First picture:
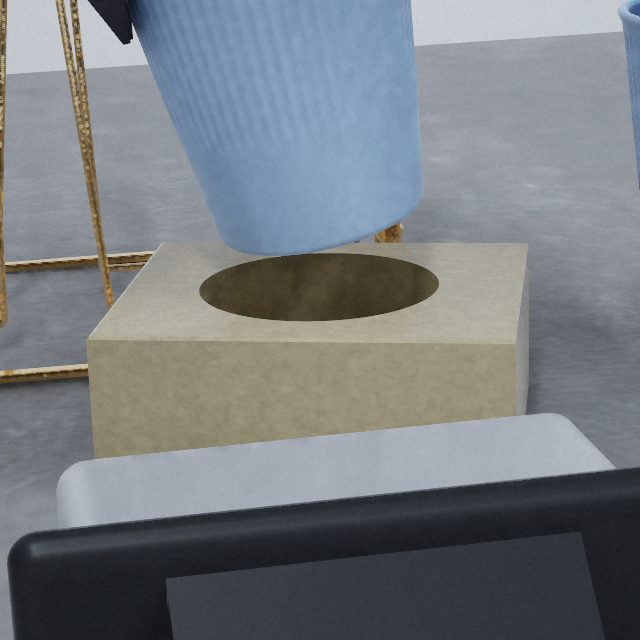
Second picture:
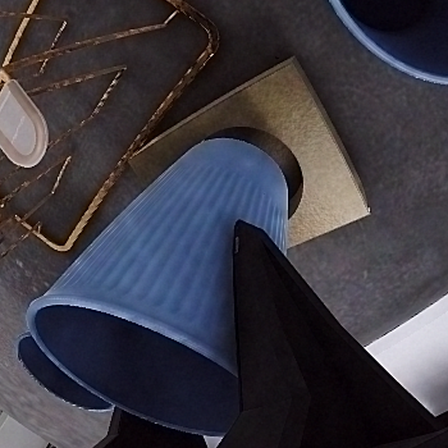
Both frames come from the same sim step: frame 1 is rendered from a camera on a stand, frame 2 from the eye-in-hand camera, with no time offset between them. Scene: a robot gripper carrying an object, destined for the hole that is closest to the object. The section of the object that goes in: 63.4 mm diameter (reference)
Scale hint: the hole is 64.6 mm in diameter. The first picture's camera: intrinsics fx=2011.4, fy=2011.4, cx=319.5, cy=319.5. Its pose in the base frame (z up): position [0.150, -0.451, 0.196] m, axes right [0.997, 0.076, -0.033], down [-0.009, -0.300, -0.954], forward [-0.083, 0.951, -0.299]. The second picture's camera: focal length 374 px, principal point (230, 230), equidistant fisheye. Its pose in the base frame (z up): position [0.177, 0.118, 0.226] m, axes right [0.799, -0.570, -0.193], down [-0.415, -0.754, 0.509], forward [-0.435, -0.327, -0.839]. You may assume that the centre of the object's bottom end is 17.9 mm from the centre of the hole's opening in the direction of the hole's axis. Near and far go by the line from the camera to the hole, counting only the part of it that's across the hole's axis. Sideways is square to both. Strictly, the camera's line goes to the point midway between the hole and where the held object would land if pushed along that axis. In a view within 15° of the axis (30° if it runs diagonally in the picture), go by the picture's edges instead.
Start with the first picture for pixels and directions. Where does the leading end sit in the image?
(321, 215)
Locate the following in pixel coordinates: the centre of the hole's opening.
(319, 285)
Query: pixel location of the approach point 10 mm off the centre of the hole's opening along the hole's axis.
(317, 249)
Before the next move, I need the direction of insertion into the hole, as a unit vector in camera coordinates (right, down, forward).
[0.03, 0.95, 0.30]
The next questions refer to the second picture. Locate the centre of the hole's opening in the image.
(243, 184)
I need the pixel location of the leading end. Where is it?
(231, 187)
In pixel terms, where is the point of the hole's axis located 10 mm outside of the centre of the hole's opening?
(240, 192)
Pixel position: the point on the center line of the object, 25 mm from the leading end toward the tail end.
(217, 219)
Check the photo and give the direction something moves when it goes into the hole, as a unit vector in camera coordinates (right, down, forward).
[0.19, -0.51, 0.84]
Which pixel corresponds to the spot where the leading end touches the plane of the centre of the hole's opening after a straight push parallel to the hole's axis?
(238, 174)
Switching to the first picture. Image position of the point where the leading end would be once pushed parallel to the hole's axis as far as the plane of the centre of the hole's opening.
(324, 278)
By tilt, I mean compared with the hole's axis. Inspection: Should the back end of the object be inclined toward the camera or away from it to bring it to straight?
The back end should be inclined 5° away from the camera.
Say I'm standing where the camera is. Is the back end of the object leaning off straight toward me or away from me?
Toward
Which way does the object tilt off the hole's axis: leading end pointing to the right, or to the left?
Right
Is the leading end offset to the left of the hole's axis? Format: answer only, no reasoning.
No
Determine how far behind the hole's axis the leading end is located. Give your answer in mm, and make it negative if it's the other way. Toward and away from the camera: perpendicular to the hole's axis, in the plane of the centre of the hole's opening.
6.4
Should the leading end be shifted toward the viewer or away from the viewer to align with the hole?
Toward
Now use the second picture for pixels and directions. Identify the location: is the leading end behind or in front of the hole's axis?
In front
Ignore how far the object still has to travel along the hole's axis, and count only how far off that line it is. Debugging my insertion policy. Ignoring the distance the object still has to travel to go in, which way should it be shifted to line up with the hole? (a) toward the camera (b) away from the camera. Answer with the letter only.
b
